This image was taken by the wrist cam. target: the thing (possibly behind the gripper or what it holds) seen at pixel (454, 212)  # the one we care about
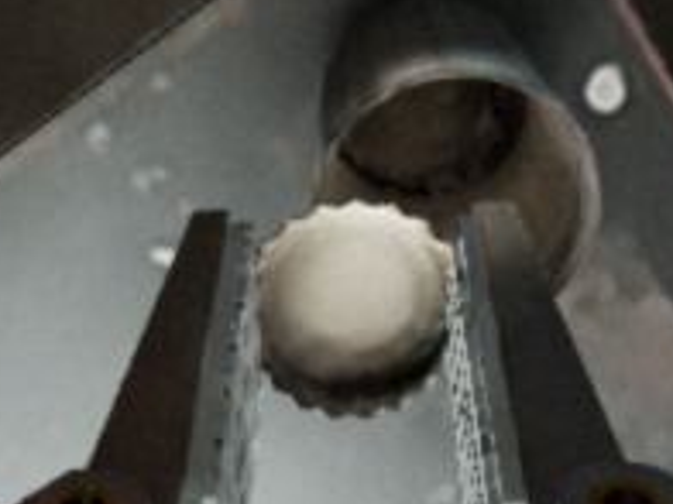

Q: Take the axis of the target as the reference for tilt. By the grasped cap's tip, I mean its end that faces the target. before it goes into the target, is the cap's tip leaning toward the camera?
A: no

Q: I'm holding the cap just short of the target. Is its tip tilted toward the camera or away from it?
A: Away from the camera.

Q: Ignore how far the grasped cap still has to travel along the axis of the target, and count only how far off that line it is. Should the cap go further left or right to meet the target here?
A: right

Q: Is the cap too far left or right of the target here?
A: left

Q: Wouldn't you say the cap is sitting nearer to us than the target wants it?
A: No

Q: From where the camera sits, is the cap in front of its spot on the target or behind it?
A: behind
